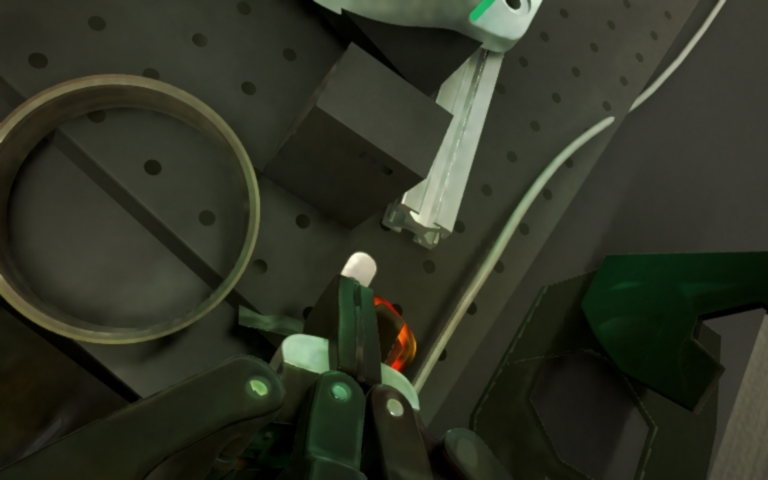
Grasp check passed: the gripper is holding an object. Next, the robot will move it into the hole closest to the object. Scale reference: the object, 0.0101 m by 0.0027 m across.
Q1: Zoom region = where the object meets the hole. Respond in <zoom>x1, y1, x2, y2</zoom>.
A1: <zoom>280, 150, 480, 350</zoom>
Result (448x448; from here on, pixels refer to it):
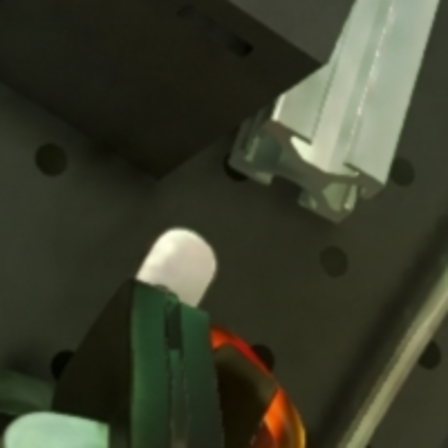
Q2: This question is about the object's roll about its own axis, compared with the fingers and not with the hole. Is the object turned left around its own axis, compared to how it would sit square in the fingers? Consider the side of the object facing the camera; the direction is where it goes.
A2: Yes
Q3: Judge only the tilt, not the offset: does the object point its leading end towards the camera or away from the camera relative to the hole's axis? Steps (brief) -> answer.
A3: If it were straight, the object would be seen about 65° from end-on
It's seen about 74° from end-on
Its tail end leans 74 - 65 = 9° away from the camera, so its leading end points towards the camera
=> Towards
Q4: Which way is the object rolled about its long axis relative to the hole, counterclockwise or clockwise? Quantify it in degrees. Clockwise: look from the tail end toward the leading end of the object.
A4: 5 deg counterclockwise
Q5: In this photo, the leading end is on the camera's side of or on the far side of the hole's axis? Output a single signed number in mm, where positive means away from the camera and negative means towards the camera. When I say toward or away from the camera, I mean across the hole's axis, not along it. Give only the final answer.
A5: 0.0
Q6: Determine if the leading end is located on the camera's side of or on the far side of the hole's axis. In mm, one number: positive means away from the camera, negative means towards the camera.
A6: 0.0
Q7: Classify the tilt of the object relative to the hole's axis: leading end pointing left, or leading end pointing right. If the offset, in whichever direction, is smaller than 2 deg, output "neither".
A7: Right
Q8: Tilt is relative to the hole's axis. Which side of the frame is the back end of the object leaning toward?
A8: Left
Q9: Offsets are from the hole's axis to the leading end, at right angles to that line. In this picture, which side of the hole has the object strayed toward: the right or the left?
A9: It has strayed toward the right.
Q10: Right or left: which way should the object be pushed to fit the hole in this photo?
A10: It should be pushed to the left.
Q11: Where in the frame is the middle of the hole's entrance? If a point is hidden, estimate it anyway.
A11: (215, 31)
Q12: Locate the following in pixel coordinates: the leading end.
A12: (197, 234)
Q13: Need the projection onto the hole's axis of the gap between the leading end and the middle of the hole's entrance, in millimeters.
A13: 30.3
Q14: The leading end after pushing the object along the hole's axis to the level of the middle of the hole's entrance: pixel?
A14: (276, 60)
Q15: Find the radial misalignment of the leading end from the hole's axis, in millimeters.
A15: 9.8
